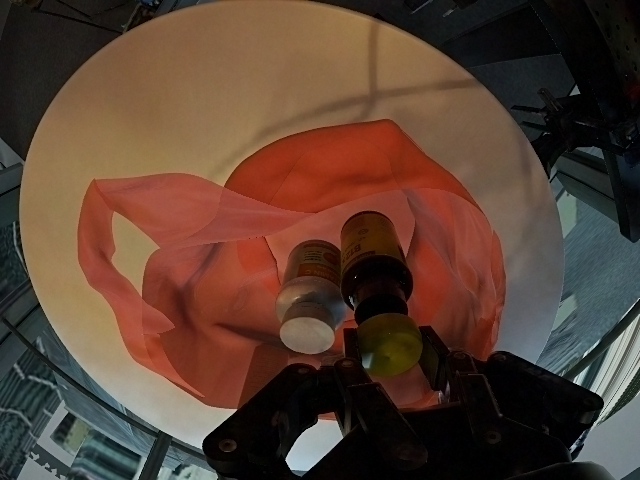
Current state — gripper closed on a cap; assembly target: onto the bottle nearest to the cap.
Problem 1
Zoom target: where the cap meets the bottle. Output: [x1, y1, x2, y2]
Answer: [320, 260, 430, 370]
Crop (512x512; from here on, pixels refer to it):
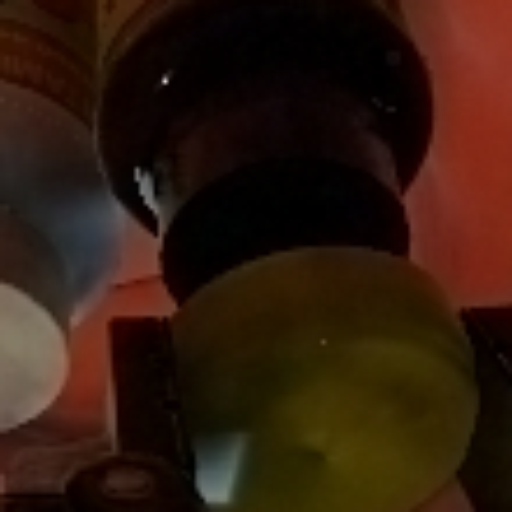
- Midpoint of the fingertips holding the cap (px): (307, 382)
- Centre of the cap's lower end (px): (305, 364)
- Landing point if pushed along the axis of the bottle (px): (295, 293)
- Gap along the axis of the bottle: 13 mm

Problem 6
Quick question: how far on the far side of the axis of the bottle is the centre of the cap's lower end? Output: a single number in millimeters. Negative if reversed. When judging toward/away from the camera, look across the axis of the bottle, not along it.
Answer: 7
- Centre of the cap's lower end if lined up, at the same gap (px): (296, 326)
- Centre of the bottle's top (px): (285, 255)

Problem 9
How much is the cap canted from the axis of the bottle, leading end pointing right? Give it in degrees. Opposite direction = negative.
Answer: -3

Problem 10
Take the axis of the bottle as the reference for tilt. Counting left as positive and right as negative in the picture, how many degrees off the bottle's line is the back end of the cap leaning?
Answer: -3°
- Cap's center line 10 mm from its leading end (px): (318, 423)
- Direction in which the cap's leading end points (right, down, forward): [0.01, -0.45, 0.89]
